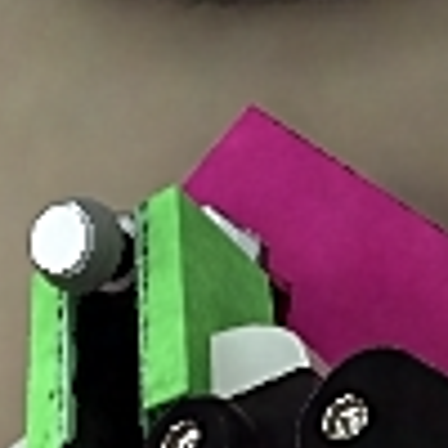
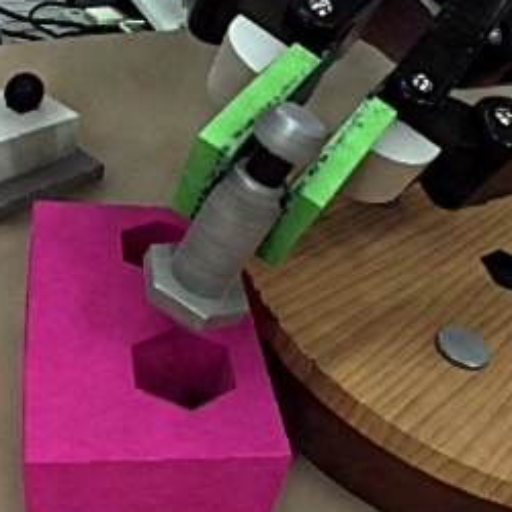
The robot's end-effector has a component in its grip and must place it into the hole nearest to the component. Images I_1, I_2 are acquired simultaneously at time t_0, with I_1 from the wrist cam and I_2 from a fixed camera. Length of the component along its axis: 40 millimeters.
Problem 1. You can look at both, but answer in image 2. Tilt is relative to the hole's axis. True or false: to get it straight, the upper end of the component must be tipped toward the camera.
True
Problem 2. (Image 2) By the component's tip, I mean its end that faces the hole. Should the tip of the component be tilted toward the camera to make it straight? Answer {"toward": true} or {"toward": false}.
{"toward": false}
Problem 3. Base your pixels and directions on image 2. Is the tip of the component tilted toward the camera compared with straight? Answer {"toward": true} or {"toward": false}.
{"toward": true}
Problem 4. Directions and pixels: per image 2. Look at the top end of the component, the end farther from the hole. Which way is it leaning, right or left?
Right
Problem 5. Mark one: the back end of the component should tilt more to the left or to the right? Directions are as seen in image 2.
left
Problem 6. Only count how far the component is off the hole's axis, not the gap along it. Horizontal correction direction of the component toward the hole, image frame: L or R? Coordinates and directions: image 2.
R
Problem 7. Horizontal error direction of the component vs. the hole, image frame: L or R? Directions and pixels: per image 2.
L
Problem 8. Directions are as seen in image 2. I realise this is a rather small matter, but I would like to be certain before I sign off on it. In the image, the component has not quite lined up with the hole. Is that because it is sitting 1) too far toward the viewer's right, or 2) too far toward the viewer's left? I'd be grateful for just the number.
2
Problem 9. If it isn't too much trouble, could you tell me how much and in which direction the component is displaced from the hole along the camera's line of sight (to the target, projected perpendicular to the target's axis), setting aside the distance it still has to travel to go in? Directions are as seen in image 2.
1 mm away from the camera
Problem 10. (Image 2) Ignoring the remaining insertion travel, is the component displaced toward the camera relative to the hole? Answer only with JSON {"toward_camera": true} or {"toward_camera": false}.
{"toward_camera": false}
